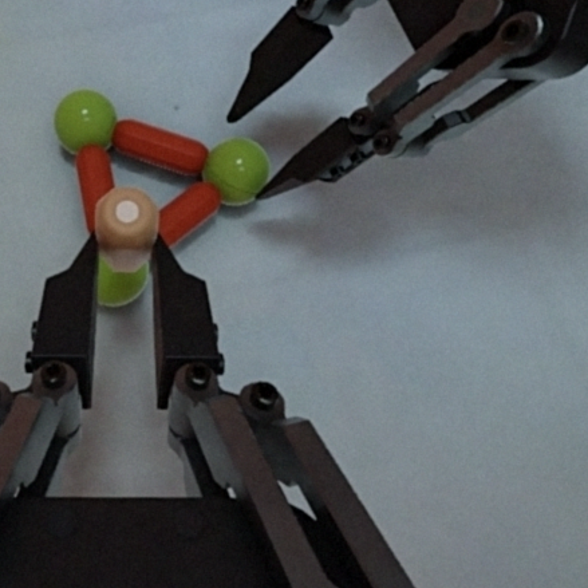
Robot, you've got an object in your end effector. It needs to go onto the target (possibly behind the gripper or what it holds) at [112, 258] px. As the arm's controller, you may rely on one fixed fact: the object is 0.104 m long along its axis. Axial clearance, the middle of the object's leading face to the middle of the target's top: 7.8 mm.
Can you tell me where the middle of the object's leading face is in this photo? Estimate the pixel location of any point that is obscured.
[124, 264]
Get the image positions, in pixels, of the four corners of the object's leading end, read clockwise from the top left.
[90, 262], [126, 231], [159, 265], [123, 298]
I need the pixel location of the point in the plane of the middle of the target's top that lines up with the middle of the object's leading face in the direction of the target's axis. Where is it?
[124, 269]
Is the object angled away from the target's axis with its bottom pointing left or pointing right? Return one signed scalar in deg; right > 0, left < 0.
1
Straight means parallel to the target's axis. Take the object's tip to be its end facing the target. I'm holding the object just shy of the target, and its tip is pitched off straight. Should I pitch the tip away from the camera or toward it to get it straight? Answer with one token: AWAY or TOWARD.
TOWARD
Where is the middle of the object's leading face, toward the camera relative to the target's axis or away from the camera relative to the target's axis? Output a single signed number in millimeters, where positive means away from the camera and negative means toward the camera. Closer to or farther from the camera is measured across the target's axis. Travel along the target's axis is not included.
-5
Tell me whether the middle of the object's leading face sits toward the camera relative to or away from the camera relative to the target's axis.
toward
